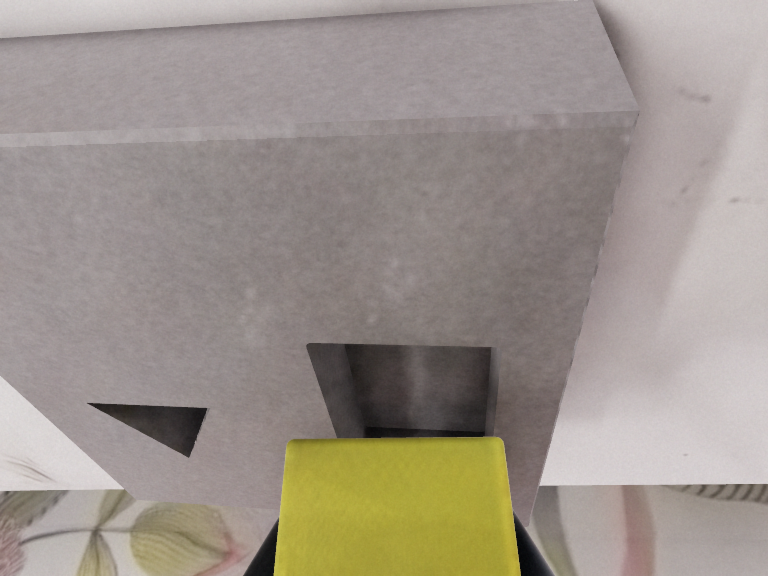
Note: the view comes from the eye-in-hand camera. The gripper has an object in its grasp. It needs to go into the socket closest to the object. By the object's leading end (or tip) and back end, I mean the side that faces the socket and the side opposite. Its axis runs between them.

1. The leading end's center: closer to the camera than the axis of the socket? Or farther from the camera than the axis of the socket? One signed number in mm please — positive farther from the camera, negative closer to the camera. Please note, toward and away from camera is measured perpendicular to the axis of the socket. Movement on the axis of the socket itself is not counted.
-0.1
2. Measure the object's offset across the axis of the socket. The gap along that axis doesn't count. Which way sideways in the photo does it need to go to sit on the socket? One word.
right
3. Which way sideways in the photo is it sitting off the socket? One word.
left
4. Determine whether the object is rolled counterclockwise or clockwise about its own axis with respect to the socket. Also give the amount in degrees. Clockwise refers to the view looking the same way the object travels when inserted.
5° clockwise
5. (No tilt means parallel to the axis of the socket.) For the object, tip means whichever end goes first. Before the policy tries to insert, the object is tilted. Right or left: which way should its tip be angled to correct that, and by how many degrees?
Right, 6 degrees
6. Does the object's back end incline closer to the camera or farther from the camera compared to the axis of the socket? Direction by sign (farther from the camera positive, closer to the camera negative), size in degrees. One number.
+9
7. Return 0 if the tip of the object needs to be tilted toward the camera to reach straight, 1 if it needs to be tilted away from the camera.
1
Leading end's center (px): [395, 487]
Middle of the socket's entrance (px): [412, 436]
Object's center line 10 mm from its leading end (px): [396, 548]
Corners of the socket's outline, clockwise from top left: [304, 342], [502, 347], [486, 501], [355, 492]
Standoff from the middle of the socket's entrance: 10.3 mm
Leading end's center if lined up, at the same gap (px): [408, 489]
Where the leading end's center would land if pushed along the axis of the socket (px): [399, 435]
